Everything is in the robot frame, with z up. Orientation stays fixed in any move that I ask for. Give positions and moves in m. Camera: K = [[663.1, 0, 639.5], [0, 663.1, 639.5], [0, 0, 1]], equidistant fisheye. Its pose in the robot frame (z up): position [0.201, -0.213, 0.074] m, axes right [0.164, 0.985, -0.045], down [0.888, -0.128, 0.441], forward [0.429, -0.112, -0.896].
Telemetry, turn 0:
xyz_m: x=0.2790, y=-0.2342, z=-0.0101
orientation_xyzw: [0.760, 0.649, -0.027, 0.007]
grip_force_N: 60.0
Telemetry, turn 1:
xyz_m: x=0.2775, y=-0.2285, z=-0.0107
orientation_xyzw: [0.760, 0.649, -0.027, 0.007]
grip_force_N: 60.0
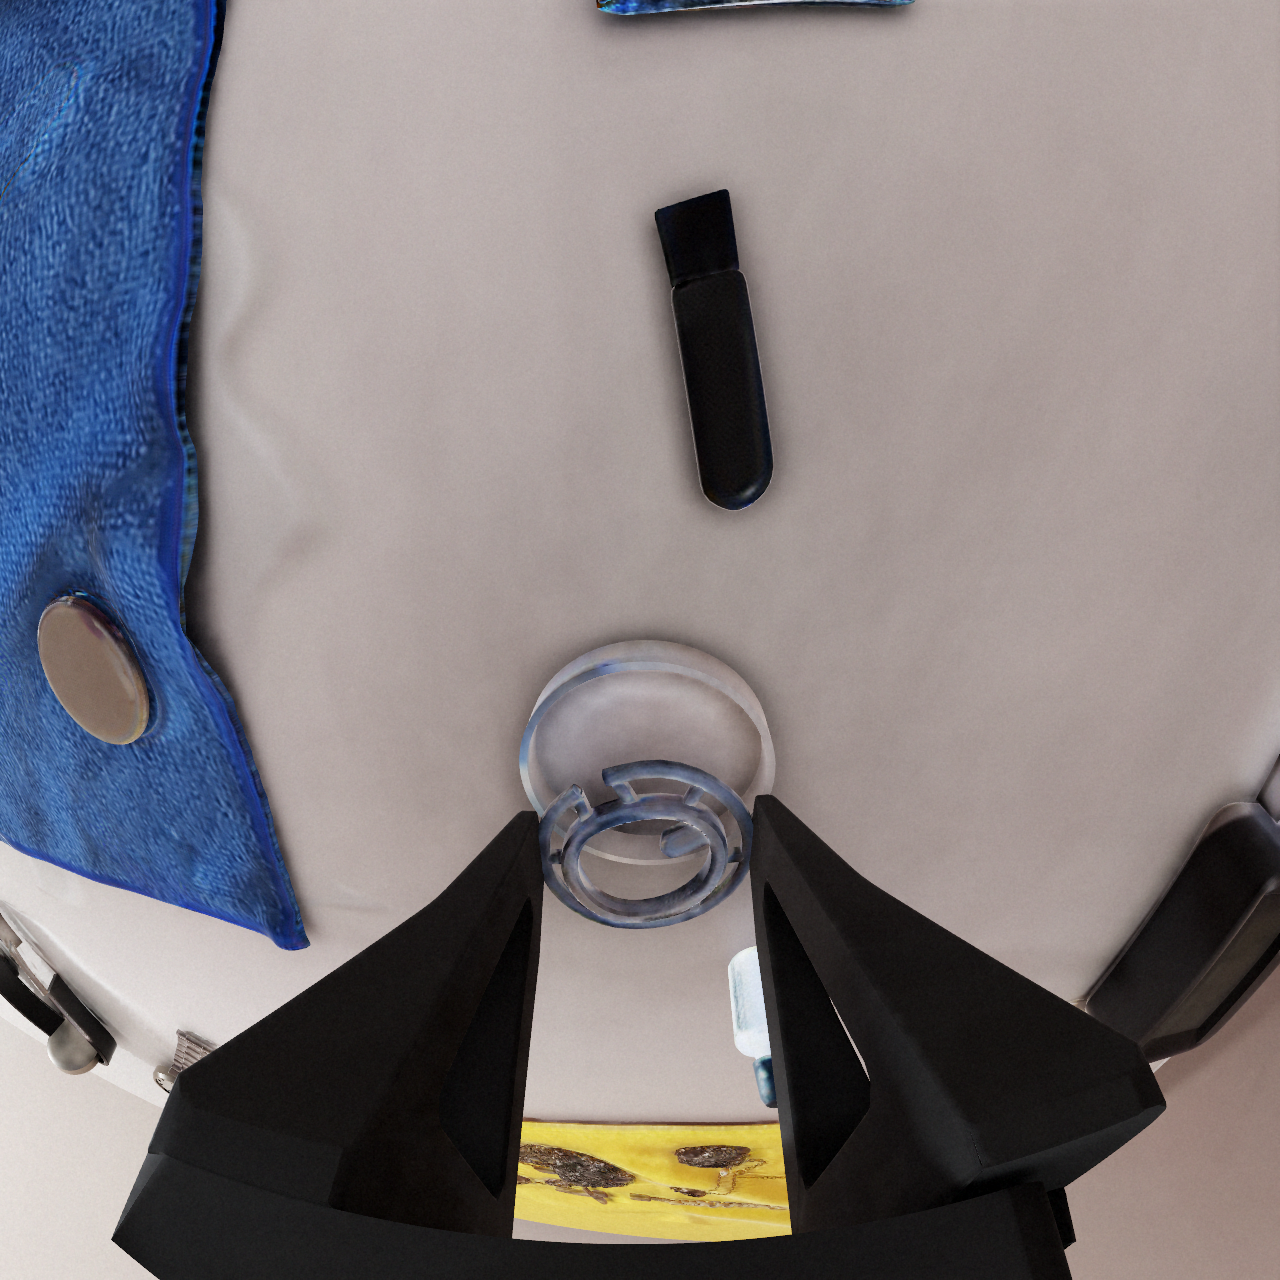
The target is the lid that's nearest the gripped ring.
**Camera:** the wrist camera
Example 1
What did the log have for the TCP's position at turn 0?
x=0.2790, y=-0.2342, z=-0.0101
